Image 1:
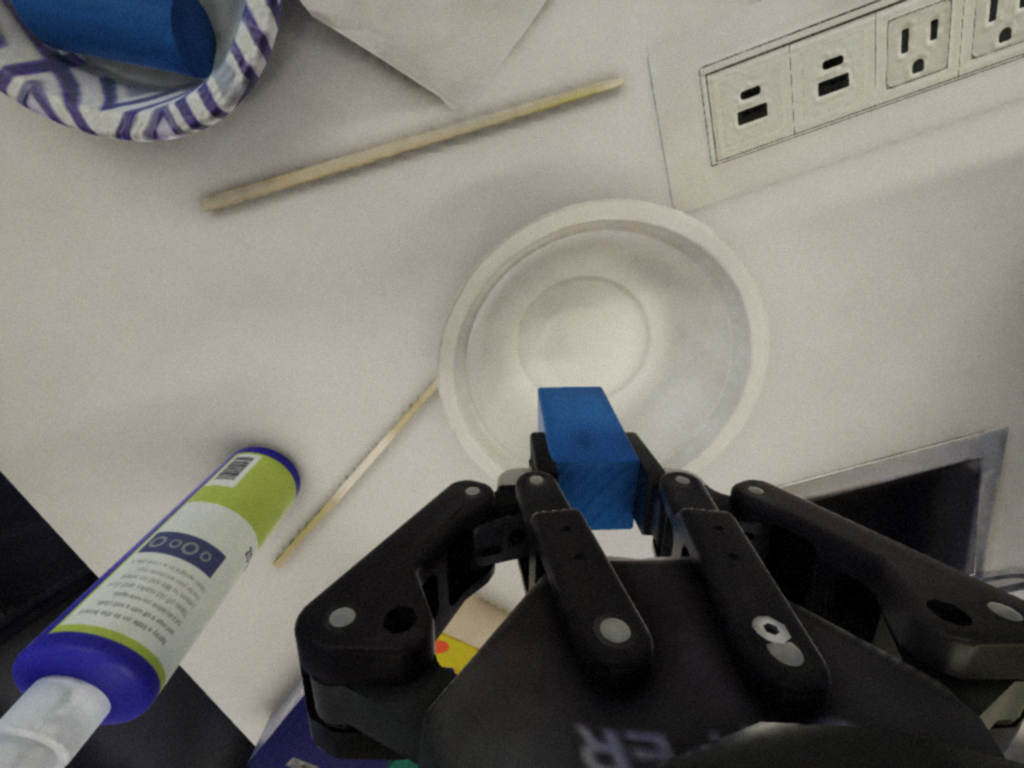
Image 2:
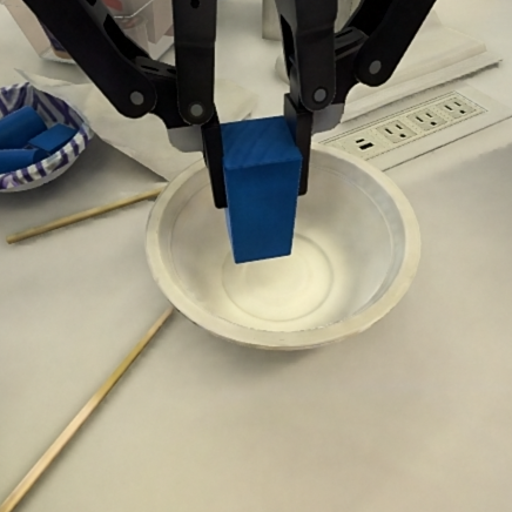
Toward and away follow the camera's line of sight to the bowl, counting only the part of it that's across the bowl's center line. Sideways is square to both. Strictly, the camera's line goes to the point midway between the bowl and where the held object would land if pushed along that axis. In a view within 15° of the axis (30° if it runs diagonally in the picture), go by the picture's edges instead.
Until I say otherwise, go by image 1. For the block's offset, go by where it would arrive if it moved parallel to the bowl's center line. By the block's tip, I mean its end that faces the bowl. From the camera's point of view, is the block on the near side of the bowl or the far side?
The far side.
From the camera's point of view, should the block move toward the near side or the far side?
Toward the near side.
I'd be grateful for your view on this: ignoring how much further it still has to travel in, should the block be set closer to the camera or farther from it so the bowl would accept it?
closer
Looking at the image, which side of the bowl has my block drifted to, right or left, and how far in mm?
Left, 21.2 mm
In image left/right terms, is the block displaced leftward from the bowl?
Yes
